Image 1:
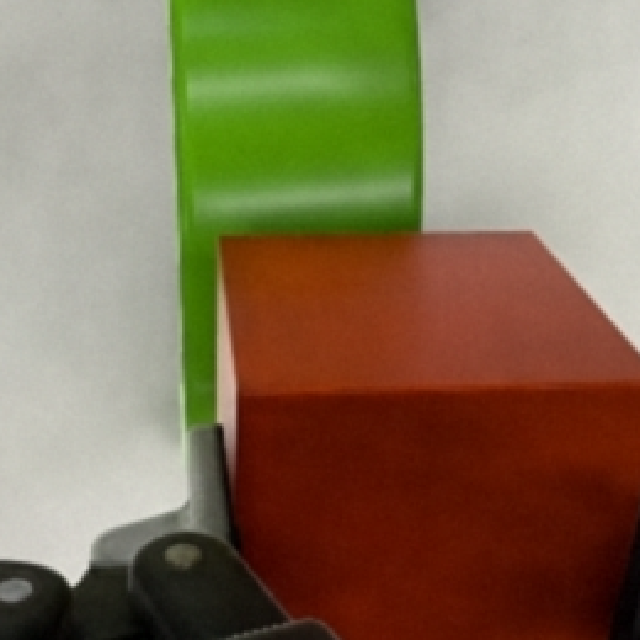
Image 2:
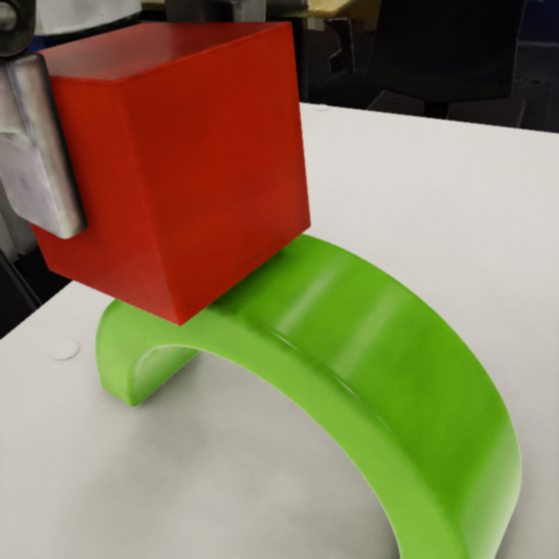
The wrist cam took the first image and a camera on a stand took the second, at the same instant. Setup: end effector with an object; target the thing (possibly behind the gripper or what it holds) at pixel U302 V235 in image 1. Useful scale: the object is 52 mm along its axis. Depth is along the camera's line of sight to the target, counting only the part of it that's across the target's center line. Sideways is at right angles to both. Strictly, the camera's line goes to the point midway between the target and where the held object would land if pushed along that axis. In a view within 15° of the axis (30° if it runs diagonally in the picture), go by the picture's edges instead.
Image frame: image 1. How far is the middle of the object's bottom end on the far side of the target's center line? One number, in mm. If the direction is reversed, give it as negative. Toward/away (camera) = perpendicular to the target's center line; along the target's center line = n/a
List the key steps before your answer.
Image 1: leading end at (366, 373), target at (302, 235)
Image 2: leading end at (182, 248), target at (275, 269)
Let g be the gap along the axis, d the offset away from image 1's camera, and s the offset to the right in image 1
s ≈ -0.6 mm
In image 1 it looks 25.5 mm out along the axis: 0.28 g + 0.96 d + 0.01 s = 25.5
In image 2 it looks 7.0 mm out along the axis: 0.81 g + 0.12 d - 0.57 s = 7.0
Solving: g = 4.5 mm, d = 25.3 mm
Answer: 25.3
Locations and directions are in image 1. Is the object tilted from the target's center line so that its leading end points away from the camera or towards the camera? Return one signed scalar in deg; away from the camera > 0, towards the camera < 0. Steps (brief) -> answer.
If it were straight, the object would be seen about 24° from end-on
It's seen about 29° from end-on
Its rear end leans 29 - 24 = 5° away from the camera, so its leading end points towards the camera
Answer: -5
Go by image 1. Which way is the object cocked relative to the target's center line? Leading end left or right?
right
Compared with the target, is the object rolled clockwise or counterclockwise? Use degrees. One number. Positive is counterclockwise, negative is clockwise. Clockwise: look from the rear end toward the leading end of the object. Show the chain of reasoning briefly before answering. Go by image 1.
Across its leading end, its midline runs from (215, 376) to (514, 370)
Matched to the target, that would run from (215, 379) to (515, 367)
So it's rolled about 1° clockwise
Answer: -1
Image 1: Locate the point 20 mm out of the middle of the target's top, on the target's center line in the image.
(319, 269)
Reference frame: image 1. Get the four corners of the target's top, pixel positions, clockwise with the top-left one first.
(176, 166), (426, 157), (420, 301), (182, 311)
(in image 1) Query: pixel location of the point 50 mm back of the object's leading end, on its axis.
(431, 554)
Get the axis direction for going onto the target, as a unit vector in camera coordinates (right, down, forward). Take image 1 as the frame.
[-0.05, -0.34, 0.94]
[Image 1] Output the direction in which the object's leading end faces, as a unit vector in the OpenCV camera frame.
[-0.04, -0.43, 0.90]
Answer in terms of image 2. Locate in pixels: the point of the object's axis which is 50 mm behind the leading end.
(135, 51)
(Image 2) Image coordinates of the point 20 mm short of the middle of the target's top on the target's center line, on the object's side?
(271, 203)
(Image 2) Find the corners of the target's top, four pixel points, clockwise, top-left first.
(189, 293), (281, 223), (352, 247), (267, 329)
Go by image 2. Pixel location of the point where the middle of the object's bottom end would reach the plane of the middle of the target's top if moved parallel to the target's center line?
(184, 261)
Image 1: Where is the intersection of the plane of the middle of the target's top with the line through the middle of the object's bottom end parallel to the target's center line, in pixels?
(361, 363)
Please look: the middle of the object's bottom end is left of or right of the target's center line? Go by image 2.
left
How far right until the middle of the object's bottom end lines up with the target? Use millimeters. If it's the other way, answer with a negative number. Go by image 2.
23.8
